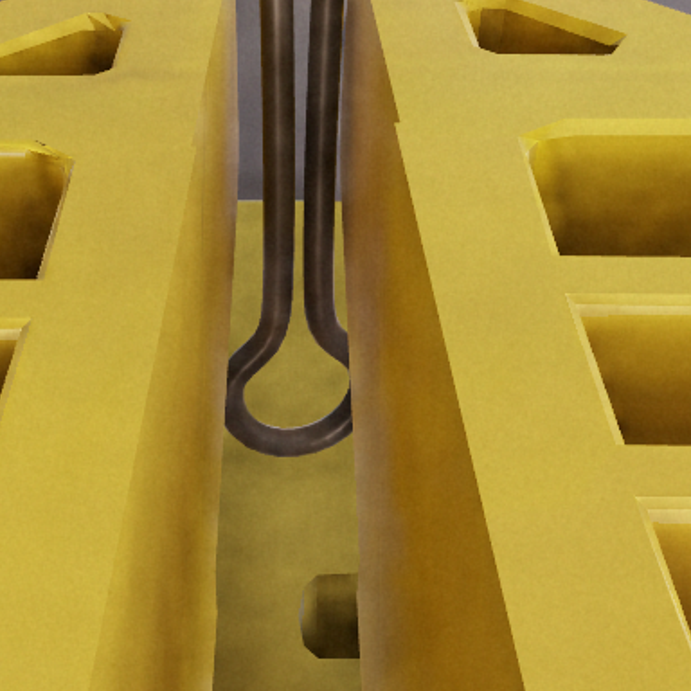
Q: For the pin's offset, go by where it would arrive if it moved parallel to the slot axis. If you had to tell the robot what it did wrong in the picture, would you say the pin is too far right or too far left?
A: I'd say it's too far left.
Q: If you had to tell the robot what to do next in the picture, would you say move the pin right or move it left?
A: I'd say move it right.
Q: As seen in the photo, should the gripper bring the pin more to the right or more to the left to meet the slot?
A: It should bring it more to the right.
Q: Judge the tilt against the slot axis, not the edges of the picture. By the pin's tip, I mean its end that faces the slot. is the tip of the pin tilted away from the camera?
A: no
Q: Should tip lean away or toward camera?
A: away
